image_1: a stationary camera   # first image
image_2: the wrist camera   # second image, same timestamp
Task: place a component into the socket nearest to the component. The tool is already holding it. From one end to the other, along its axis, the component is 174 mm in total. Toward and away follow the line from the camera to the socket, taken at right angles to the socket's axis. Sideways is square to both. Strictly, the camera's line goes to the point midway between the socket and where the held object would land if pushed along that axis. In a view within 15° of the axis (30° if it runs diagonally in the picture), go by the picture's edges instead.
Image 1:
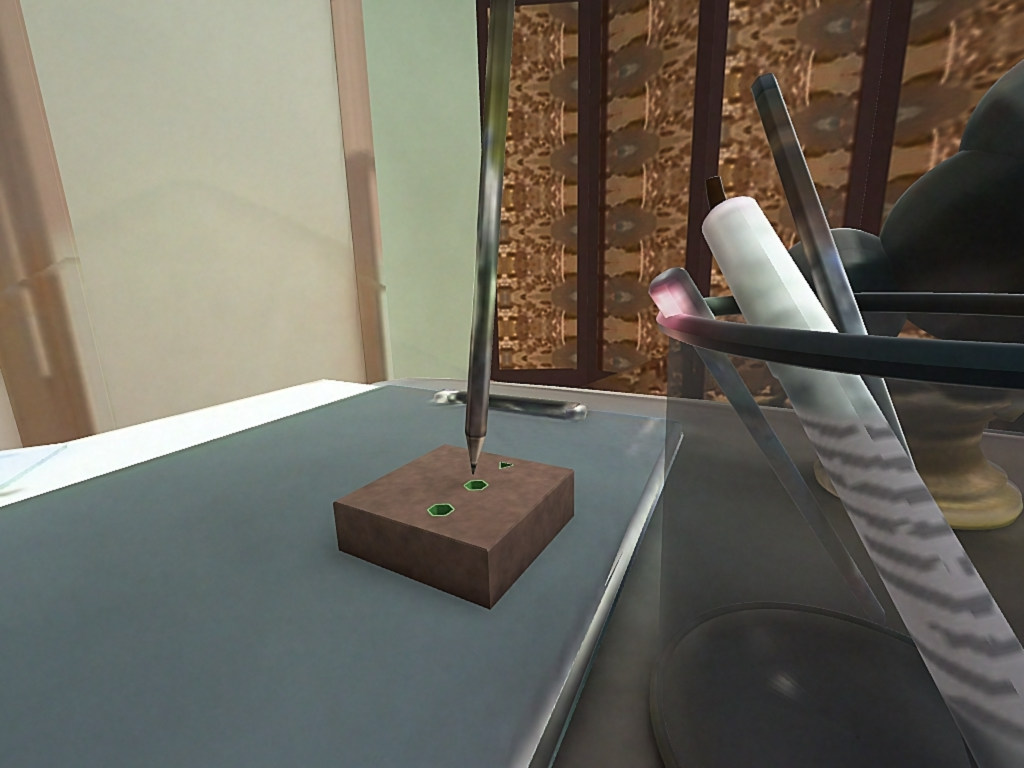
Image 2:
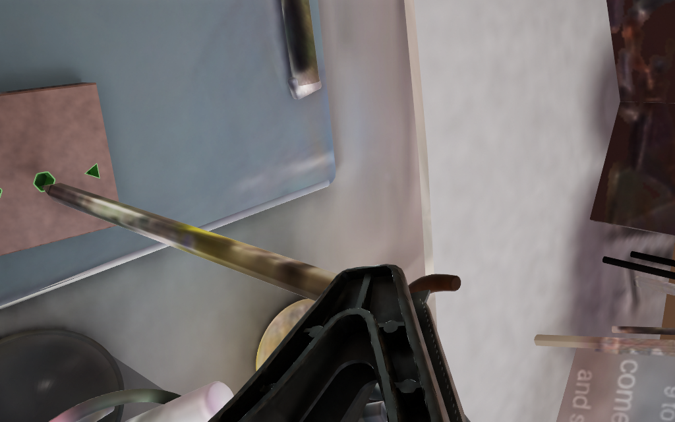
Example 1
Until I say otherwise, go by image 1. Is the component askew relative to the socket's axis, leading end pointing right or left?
left

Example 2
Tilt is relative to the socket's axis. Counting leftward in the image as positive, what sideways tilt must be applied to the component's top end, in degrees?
6.2°

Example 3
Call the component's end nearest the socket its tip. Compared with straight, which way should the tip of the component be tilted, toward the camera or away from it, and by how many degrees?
Away from the camera, 4.7°

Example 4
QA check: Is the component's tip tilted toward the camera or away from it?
The tip is tilted 4.7° toward the camera.

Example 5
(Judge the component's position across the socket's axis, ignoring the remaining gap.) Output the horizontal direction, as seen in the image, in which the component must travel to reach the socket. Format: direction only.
right

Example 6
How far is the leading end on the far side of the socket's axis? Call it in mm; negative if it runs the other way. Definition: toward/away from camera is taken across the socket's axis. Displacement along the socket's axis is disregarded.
-2
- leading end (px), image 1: (473, 474)
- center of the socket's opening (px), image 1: (475, 485)
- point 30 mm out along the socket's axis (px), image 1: (471, 402)
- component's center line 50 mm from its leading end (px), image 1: (482, 327)
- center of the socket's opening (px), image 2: (44, 181)
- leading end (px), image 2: (41, 186)
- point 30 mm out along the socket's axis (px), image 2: (66, 192)
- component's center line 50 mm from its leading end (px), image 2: (101, 207)
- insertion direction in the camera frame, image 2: [-0.63, -0.16, 0.76]
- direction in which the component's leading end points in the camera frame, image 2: [-0.72, -0.17, 0.67]
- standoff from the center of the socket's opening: 5 mm
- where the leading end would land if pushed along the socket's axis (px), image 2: (38, 184)
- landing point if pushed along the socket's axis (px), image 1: (473, 488)
